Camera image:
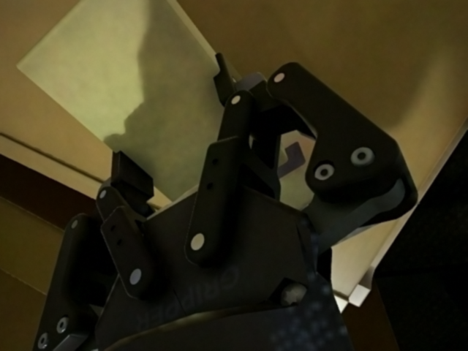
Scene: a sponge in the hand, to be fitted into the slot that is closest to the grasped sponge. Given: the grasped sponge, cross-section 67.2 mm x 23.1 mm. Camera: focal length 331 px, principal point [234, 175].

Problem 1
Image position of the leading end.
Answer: [237, 180]

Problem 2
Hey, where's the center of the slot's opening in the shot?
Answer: [248, 183]

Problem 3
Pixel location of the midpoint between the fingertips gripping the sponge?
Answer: [176, 103]

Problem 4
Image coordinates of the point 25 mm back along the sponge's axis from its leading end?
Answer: [210, 152]

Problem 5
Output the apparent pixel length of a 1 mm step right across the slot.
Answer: 1.7

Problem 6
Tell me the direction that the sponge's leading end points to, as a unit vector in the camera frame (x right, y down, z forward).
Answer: [0.59, 0.63, 0.51]

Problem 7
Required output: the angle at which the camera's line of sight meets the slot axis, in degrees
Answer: 64°

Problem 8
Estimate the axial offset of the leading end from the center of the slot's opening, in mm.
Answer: 5.5 mm

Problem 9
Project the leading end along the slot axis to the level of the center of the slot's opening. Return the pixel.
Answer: [242, 187]

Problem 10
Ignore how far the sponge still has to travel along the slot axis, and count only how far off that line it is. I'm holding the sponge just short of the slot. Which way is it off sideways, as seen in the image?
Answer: Left.

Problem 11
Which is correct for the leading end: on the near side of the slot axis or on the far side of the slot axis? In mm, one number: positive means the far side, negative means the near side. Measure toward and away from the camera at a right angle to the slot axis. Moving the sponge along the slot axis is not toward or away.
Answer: 1.5

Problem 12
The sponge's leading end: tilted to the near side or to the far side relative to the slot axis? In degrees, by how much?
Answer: far side, 7°

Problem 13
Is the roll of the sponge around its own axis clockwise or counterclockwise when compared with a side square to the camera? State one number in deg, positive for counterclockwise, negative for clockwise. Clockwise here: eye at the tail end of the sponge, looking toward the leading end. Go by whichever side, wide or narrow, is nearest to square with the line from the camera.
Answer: -21

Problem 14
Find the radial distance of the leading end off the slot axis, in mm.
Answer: 4.5 mm
